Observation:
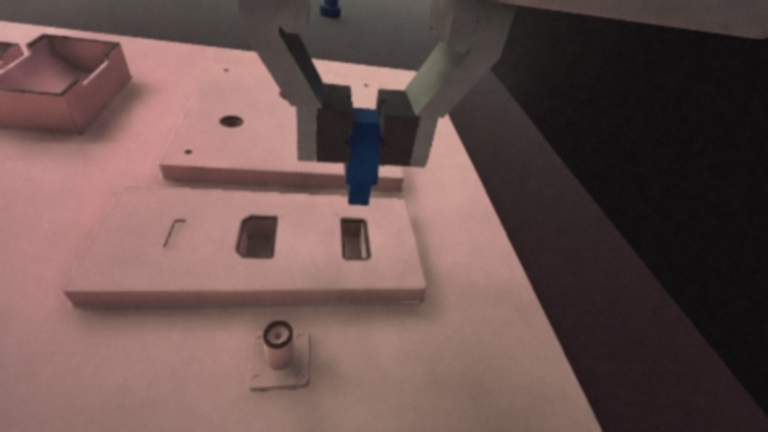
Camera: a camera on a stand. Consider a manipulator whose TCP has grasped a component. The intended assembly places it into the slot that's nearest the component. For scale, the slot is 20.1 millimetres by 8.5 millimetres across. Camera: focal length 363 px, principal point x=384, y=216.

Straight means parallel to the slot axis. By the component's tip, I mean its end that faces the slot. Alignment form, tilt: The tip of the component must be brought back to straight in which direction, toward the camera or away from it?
The tip must be brought back 4° away from the camera.
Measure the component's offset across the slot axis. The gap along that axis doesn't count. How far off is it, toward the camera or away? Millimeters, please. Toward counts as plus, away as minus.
+6 mm
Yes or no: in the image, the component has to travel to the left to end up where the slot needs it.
No
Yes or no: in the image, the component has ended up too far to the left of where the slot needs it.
Yes
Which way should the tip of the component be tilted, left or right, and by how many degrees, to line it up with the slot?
Left, 2 degrees
